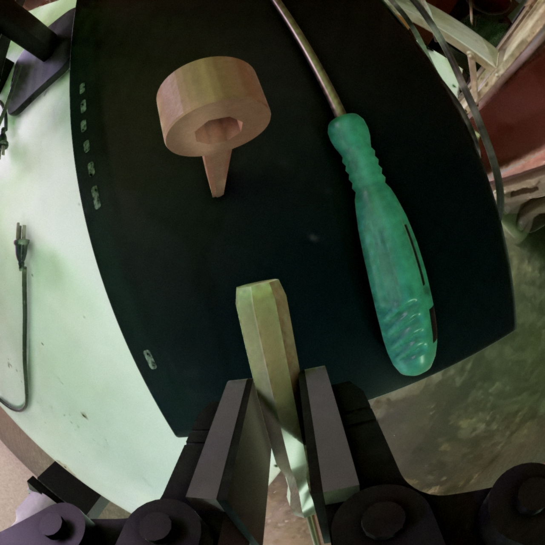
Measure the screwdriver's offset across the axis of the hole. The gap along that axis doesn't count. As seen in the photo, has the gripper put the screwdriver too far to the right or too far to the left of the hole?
It has put it too far to the left.
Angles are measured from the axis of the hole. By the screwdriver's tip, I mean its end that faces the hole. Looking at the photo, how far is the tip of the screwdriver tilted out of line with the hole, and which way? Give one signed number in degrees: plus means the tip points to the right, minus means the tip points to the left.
5.7°
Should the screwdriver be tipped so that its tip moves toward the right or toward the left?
Its tip should move toward the left.
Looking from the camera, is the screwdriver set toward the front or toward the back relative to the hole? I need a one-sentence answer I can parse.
It is set toward the front.
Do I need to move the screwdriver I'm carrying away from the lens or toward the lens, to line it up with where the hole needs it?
I need to move it away from the lens.
